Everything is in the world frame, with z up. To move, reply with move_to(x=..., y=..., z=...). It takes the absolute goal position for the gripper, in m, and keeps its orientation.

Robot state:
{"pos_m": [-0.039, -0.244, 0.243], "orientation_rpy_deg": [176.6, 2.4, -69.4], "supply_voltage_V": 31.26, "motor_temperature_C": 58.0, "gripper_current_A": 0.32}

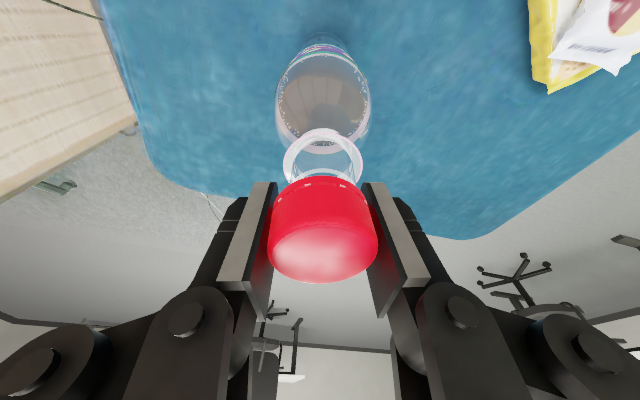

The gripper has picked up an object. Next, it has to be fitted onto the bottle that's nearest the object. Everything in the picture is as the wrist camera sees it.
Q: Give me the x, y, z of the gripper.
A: [-0.039, -0.244, 0.243]
